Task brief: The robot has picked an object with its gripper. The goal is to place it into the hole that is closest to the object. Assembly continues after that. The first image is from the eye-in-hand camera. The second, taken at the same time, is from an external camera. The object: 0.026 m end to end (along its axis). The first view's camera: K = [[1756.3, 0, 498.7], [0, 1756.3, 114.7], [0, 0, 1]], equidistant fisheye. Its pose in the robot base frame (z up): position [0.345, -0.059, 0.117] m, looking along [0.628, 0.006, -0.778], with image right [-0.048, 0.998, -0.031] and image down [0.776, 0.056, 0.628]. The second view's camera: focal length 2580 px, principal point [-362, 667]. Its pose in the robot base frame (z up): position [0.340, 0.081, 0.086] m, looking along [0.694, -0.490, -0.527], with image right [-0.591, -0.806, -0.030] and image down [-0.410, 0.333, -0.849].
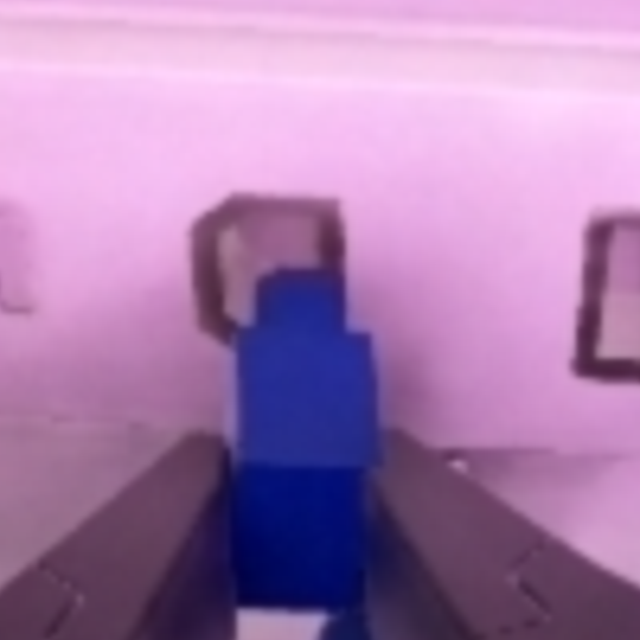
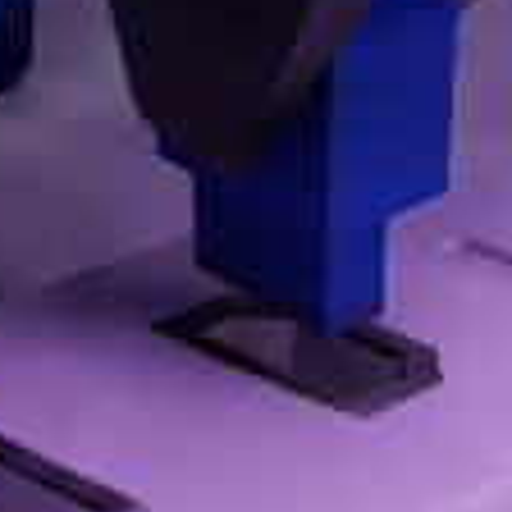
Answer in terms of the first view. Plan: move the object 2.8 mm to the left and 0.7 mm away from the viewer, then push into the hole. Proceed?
No. Tilt the object's tail end 8° to the left, pivoting on its leading end. Then make that move, and slide it straight in.
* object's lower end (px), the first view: [289, 328]
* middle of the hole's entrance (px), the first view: [268, 282]
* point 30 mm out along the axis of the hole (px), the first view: [227, 519]
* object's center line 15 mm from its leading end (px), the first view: [294, 445]
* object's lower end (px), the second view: [296, 285]
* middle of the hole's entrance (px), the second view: [308, 346]
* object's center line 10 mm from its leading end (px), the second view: [297, 175]
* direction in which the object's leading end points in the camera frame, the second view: [0.14, 0.79, 0.60]
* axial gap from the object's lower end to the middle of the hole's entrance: 6.4 mm
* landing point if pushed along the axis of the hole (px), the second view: [288, 356]
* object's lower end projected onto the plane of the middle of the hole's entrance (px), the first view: [297, 282]

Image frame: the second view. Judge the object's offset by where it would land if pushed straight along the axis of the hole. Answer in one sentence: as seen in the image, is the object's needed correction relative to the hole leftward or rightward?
Its needed correction is rightward.

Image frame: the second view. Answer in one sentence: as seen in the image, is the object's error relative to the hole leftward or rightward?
Its error is leftward.
